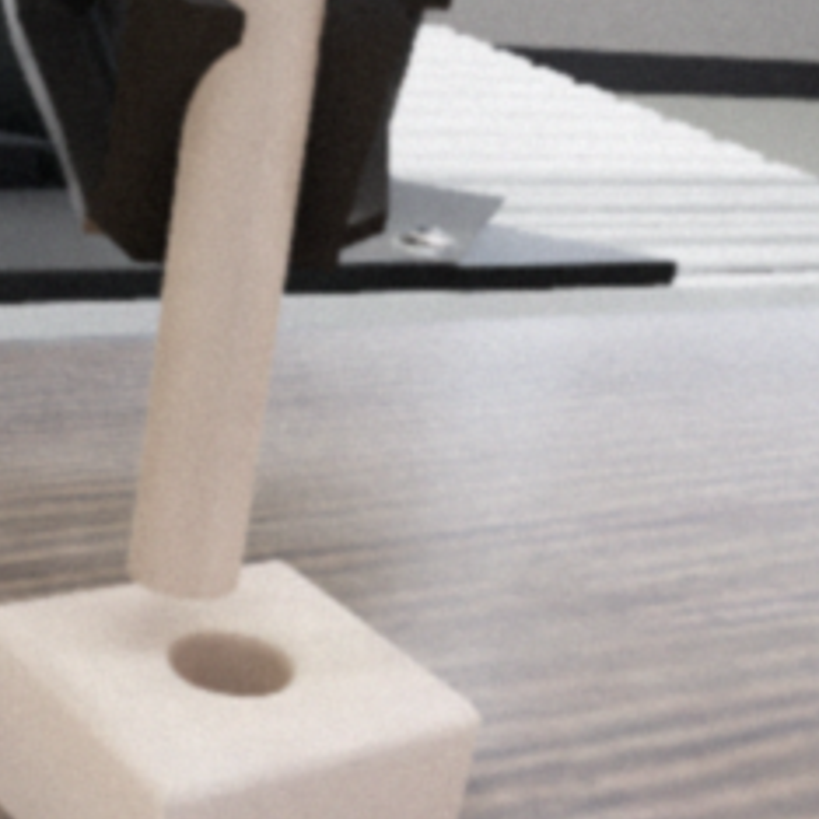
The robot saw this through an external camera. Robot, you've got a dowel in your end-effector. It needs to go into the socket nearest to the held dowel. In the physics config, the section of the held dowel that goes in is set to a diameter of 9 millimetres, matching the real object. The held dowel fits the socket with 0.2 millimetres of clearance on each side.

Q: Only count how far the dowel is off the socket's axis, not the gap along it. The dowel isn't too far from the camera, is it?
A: Yes, it is.

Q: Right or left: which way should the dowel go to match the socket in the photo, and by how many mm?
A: Right, 4.8 mm

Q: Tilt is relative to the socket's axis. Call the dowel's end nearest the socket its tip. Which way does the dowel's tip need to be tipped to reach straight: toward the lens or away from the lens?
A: Away from the lens, by 5°.

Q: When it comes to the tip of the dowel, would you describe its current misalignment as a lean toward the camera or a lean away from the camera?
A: Toward

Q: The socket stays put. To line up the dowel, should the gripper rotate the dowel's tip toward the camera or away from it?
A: Rotate the tip 5° away from the camera.
